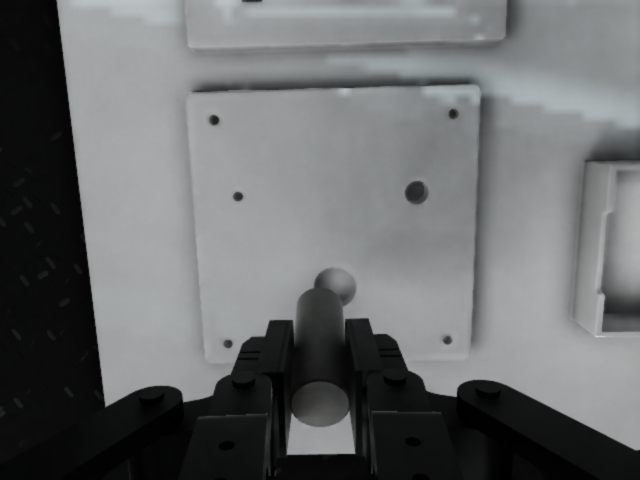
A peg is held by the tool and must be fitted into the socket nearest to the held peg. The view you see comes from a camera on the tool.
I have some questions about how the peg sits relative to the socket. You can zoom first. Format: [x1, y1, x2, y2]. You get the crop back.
[230, 220, 490, 480]
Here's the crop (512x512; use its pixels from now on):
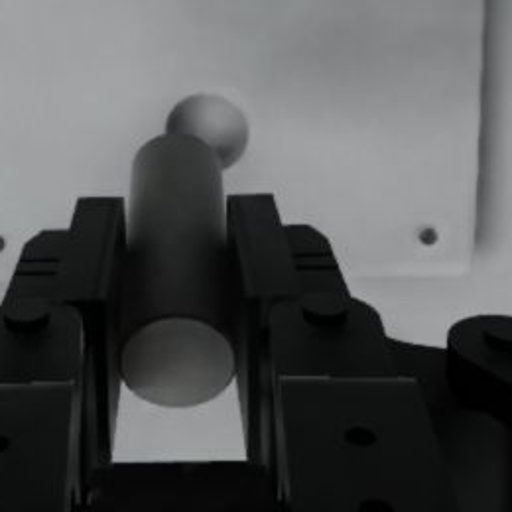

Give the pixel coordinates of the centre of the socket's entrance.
(207, 133)

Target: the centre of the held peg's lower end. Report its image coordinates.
(176, 171)

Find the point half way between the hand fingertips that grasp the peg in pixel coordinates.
(177, 275)

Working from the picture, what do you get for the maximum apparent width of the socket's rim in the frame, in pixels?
84 px

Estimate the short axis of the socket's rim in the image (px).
80 px

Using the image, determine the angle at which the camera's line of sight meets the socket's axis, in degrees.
17 degrees

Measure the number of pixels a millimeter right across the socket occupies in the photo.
4.9

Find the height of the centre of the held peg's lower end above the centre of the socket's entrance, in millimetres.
29.2 mm

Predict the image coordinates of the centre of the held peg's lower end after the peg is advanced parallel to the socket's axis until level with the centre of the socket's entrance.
(178, 124)

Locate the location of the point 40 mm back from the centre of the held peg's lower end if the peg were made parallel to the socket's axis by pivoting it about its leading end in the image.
(171, 267)

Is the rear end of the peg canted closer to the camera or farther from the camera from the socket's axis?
Farther

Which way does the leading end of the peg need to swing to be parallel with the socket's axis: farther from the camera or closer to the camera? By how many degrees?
Farther, 12 degrees

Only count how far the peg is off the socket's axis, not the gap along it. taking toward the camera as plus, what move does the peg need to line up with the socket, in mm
-1.9 mm

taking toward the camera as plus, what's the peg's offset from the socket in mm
+1.9 mm

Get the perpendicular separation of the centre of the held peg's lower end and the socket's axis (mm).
6.2 mm
